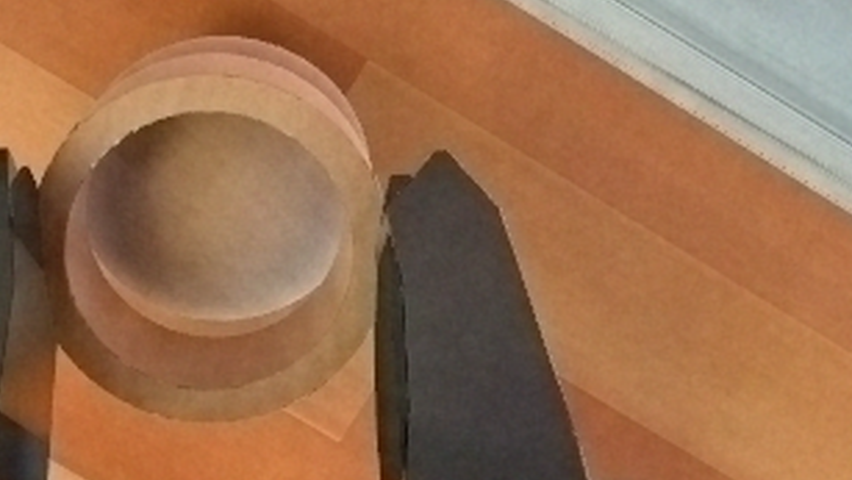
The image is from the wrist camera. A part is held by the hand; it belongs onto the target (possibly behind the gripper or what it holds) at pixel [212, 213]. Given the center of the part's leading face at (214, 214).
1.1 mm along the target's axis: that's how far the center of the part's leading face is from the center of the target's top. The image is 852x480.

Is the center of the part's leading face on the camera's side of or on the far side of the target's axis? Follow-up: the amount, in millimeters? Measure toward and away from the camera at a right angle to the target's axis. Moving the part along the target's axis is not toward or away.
0 mm
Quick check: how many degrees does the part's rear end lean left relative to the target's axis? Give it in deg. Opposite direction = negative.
0
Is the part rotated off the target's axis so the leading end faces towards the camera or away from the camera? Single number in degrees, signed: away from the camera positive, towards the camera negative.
0
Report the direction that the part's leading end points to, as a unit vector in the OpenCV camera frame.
[0.01, -0.15, 0.99]
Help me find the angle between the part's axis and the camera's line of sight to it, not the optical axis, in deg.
16 degrees
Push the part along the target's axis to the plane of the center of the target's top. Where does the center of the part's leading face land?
(215, 211)
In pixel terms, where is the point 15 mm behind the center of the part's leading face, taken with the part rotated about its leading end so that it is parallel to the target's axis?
(208, 250)
